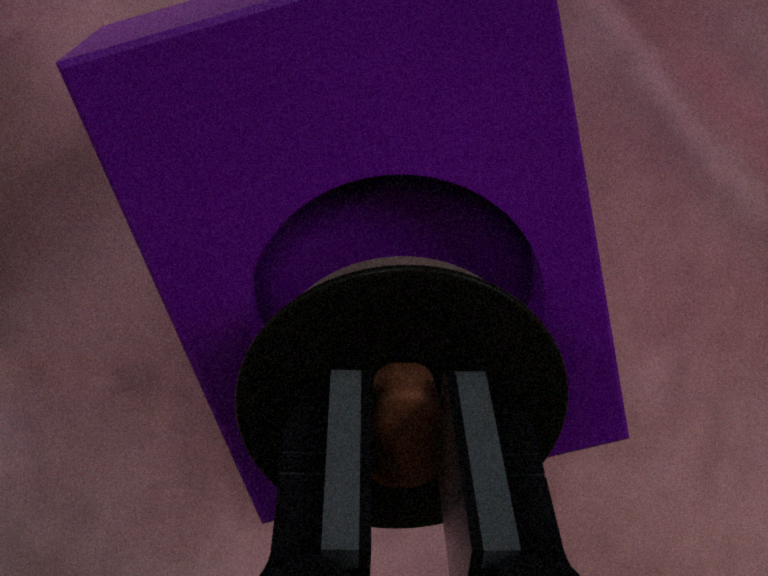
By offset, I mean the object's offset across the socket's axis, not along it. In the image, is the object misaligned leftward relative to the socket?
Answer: Yes
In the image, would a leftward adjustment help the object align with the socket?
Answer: No
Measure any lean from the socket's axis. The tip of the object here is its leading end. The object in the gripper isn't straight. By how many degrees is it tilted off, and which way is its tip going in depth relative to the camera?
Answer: 3.5°, tip toward the camera
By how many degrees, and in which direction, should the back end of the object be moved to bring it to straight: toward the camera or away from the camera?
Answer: 3.5°, toward the camera
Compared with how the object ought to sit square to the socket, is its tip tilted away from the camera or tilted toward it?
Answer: Toward it
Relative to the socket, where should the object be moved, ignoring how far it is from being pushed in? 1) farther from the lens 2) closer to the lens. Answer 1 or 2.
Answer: 2
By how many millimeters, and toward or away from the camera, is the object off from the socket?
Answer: 4.3 mm away from the camera.
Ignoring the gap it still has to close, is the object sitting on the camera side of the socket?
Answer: No
